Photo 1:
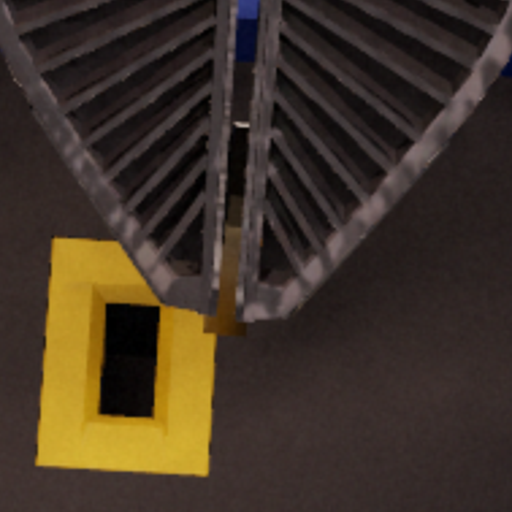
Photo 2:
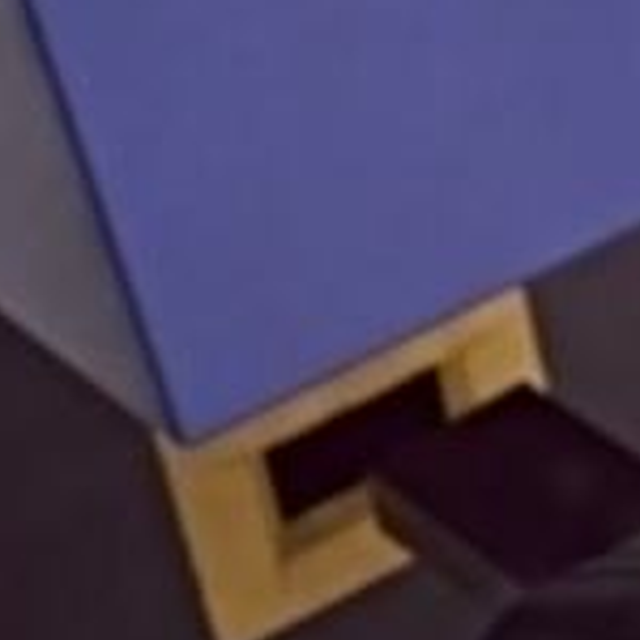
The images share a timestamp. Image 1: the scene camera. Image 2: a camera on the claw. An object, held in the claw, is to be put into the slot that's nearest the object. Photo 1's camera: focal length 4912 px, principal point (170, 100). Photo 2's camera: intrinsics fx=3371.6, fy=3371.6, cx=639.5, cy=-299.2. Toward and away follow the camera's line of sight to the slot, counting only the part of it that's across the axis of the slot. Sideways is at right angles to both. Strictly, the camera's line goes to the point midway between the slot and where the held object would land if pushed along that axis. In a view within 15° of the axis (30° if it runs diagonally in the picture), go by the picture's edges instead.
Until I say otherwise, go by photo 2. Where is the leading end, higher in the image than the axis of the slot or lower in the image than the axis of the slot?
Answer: Higher

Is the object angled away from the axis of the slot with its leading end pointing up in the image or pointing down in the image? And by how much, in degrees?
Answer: 5° down

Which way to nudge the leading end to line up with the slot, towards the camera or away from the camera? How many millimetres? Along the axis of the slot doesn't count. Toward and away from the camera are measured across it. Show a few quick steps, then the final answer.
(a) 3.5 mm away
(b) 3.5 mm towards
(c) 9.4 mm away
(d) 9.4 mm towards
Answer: Photo 2: leading end at (451, 454), slot at (370, 454)
Photo 1: leading end at (229, 281), slot at (129, 354)
Let g be the gap along the axis, d the offset away from photo 2's camera, and s the offset downward in photo 2
s ≈ -3.3 mm
In photo 2 it looks 3.5 mm out along the axis: 0.61 g + 0.8 d + 0.01 s = 3.5
In photo 1 it looks 9.9 mm across the axis (right is positive): -0.91 d - 0.41 s = 9.9
Solving: g = 18.1 mm, d = -9.4 mm
Final answer: c

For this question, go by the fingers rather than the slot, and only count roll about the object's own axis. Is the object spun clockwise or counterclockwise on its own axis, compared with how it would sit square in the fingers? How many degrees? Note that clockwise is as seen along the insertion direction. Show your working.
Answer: Across its leading end, its midline runs from (369, 499) to (531, 409)
Square in the fingers, that would run from (370, 501) to (530, 408)
So it's rolled about 1° clockwise
Final answer: 1° clockwise

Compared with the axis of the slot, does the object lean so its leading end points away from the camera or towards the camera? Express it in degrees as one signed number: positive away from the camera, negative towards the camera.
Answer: -2

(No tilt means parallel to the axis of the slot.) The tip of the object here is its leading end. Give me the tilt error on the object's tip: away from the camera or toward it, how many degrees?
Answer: Toward the camera, 2°

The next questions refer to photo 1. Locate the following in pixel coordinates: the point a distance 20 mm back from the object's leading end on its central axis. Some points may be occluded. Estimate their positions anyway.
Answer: (235, 219)

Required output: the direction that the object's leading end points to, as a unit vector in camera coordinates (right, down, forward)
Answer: [-0.02, 0.34, 0.94]

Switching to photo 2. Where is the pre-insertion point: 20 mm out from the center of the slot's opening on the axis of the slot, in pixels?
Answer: (519, 596)

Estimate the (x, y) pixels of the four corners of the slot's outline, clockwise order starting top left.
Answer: (254, 454), (456, 354), (481, 453), (282, 555)

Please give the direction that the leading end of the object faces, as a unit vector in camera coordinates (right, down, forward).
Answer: [-0.58, -0.19, 0.79]

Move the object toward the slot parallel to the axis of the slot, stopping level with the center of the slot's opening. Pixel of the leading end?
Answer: (317, 332)

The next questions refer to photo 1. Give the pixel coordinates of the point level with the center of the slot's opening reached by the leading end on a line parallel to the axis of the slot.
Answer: (224, 349)
